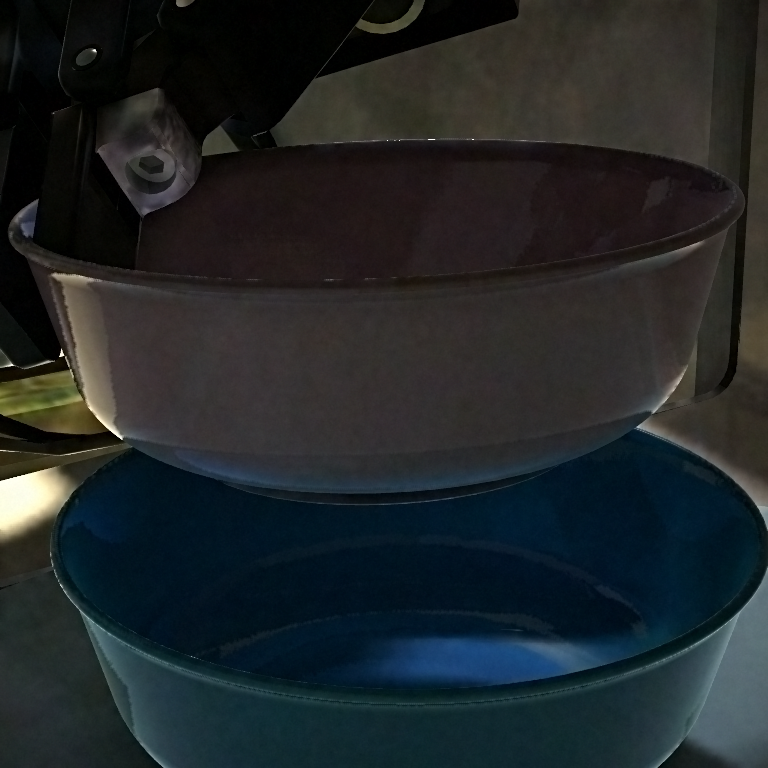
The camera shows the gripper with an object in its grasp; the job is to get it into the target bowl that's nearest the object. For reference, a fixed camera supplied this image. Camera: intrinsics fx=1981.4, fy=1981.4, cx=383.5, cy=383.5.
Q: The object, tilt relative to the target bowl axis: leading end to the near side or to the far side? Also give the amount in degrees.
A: Near side, 4°
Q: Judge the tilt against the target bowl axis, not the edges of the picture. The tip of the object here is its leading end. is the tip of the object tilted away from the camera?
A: no
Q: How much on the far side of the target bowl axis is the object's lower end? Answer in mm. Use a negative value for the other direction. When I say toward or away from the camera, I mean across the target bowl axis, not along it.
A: 7.9
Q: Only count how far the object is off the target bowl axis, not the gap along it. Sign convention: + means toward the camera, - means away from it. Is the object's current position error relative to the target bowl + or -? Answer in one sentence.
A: The error is -.
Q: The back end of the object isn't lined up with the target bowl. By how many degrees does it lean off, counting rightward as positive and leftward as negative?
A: -2°
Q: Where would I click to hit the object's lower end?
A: (385, 439)
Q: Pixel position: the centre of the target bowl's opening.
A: (408, 519)
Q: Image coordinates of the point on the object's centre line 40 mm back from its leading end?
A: (375, 201)
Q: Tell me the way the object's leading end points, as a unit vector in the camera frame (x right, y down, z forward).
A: [0.04, 0.96, 0.28]
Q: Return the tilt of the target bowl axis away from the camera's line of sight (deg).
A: 66°
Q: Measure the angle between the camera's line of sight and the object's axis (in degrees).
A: 72°
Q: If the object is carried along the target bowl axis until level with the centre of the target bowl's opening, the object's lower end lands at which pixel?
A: (385, 500)
